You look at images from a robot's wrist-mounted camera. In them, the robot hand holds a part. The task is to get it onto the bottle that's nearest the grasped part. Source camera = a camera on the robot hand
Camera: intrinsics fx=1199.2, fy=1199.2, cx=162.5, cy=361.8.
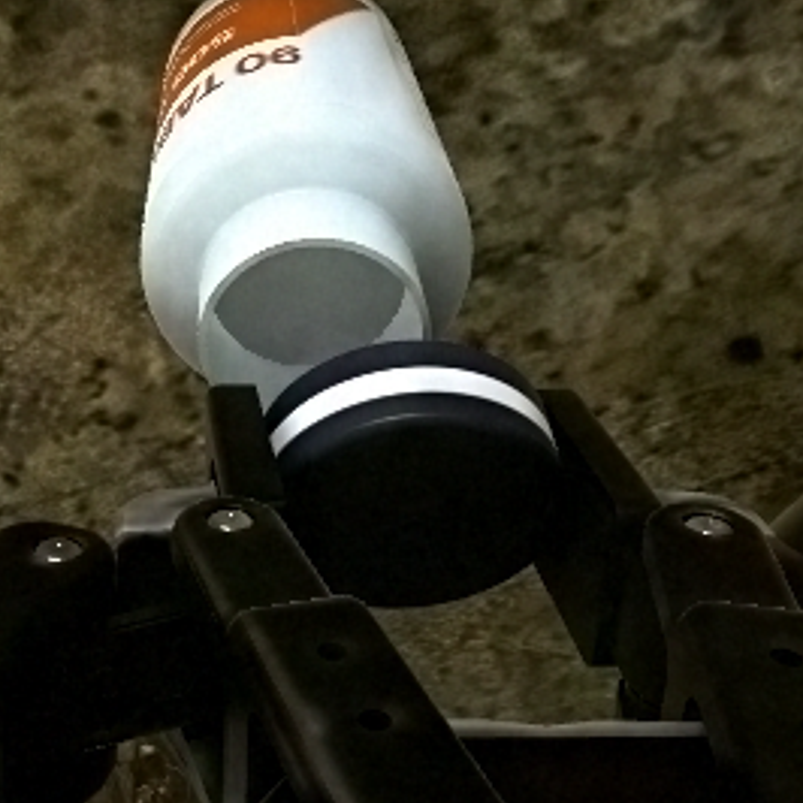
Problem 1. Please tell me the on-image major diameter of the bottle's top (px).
232
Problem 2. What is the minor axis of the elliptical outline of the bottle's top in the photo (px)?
195
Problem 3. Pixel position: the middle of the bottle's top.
(313, 342)
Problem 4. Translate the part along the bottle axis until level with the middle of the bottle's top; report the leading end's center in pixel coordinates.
(394, 425)
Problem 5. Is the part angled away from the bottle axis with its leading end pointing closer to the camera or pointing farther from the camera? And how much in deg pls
12° closer
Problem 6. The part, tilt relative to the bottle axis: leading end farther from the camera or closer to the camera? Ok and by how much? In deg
12° closer
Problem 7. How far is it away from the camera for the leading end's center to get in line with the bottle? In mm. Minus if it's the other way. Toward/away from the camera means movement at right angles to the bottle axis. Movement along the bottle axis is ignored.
-15.6
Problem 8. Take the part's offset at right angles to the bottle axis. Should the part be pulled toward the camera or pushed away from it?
pulled
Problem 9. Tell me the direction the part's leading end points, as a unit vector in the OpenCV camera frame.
[0.00, -0.69, 0.72]
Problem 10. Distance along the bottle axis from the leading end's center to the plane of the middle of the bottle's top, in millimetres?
4.2 mm
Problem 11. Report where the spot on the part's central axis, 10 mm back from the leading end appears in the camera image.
(408, 498)
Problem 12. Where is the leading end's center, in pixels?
(398, 442)
